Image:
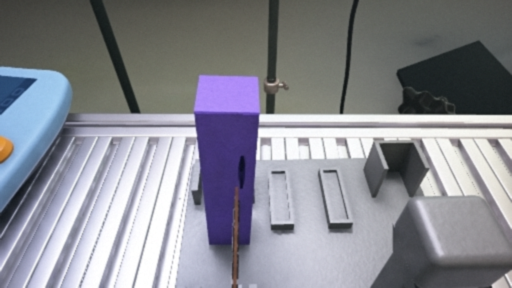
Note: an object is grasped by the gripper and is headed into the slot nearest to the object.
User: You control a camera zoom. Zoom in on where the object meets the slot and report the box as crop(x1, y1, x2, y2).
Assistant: crop(140, 88, 340, 288)
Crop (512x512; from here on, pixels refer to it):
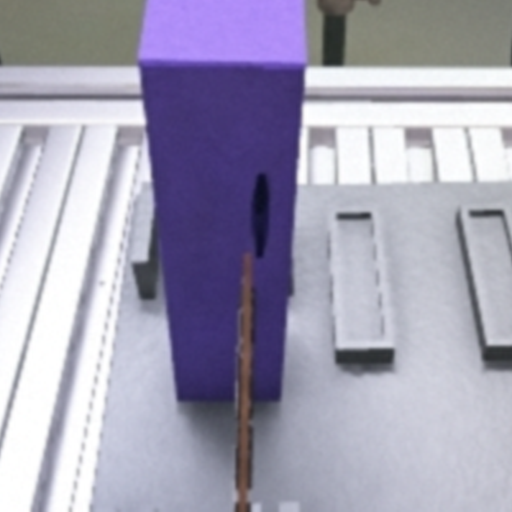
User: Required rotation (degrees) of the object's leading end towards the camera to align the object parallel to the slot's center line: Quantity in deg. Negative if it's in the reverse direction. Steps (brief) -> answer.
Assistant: If it were straight, the object would be seen about 55° from end-on
It's seen about 76° from end-on
Its tail end leans 76 - 55 = 21° farther from the camera, so its leading end points closer to the camera
Answer: -21
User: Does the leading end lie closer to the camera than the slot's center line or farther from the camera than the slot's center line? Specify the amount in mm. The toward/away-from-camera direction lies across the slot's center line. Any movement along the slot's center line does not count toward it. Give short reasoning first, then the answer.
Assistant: Leading end at (248, 271), slot at (260, 218)
Gap along the axis ≈ 16.9 mm
Pushed straight in, it lands at (249, 210)
Its miss has a component of 7.7 px closer to the camera
Scale that way ≈ 2.75 px/mm
Offset = 7.7 / 2.75 = 2.8 mm
Answer: closer, 2.8 mm
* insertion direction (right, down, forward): [-0.02, -0.72, 0.69]
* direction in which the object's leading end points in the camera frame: [0.00, -0.92, 0.39]
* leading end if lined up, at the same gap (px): (259, 279)
